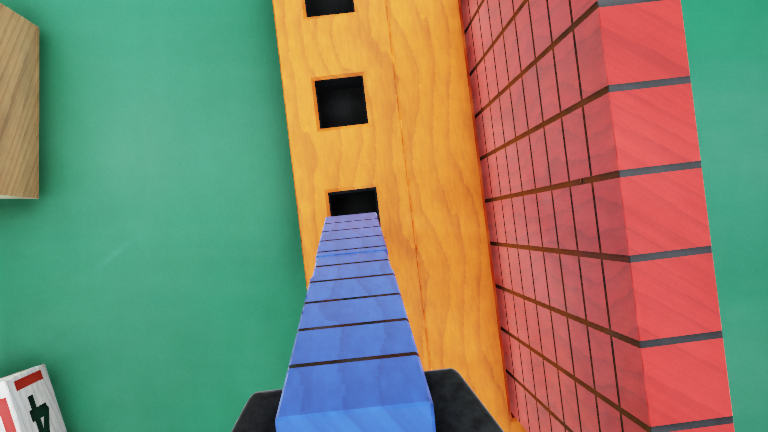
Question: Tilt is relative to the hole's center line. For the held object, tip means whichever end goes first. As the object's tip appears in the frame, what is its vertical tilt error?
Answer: Tip tilted up
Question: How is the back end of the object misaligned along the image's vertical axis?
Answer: Tilted down
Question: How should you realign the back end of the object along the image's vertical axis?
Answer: Tilt it up
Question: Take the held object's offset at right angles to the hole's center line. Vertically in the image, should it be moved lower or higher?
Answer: Higher
